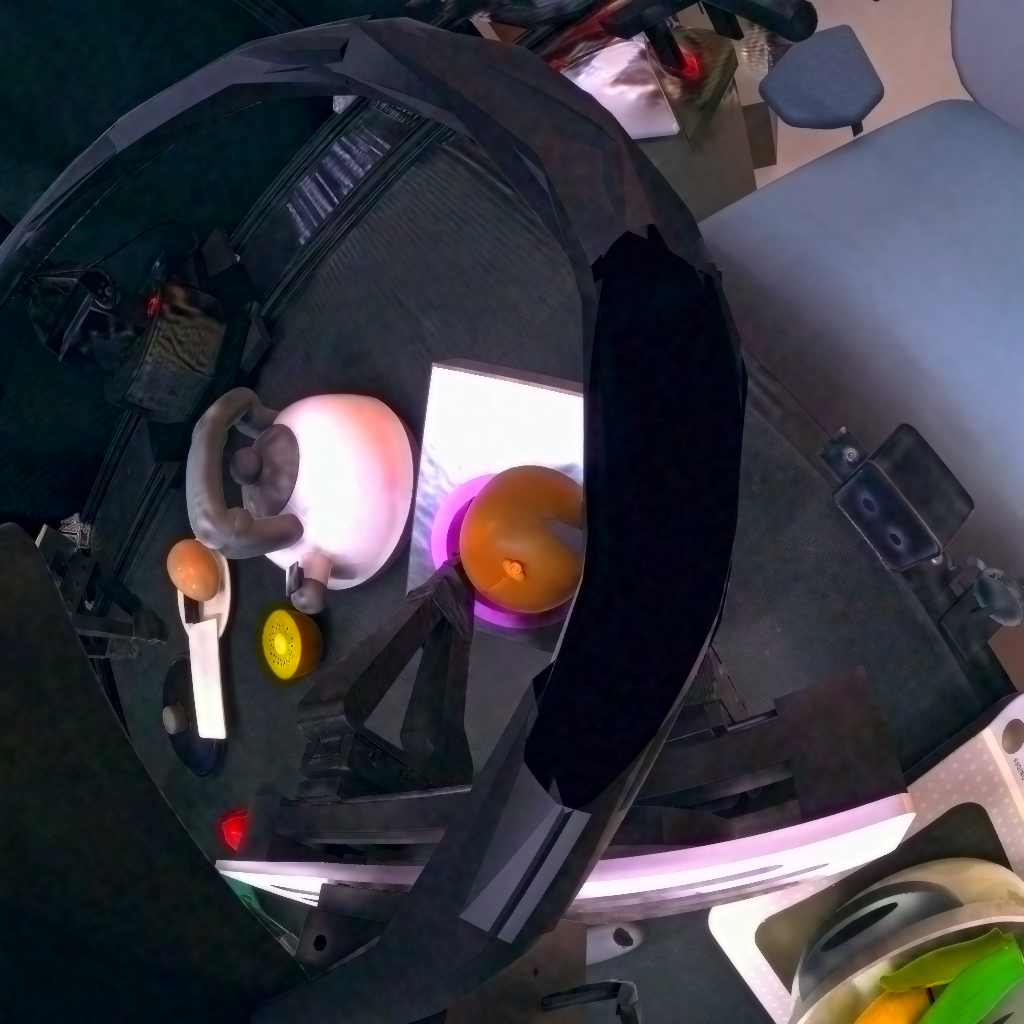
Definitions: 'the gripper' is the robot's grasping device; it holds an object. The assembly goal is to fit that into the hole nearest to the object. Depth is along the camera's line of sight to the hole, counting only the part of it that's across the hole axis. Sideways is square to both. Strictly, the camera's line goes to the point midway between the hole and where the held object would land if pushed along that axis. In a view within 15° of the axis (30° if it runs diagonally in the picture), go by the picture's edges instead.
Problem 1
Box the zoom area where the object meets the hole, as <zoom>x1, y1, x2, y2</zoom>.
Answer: <zoom>350, 410, 720, 780</zoom>
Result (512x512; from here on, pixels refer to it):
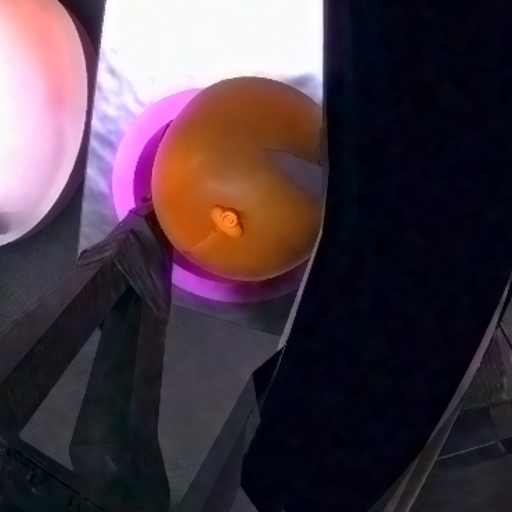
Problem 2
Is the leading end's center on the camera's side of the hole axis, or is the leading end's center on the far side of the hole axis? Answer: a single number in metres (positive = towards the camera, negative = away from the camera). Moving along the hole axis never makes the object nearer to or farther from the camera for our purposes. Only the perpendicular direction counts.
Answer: 0.0146
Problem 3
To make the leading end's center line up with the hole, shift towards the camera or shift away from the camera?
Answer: Away
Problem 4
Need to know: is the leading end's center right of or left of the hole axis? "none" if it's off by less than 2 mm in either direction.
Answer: Right
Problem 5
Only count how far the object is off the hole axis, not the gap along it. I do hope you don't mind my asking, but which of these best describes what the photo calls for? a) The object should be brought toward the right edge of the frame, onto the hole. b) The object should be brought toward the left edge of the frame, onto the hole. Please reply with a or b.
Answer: b
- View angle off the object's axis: 25°
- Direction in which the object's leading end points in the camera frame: [0.25, -0.34, 0.91]
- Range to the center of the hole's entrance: 18.6 cm
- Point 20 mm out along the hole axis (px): [201, 236]
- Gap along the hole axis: 0.0004 m
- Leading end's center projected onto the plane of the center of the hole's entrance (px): [260, 163]
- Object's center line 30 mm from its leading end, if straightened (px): [230, 216]
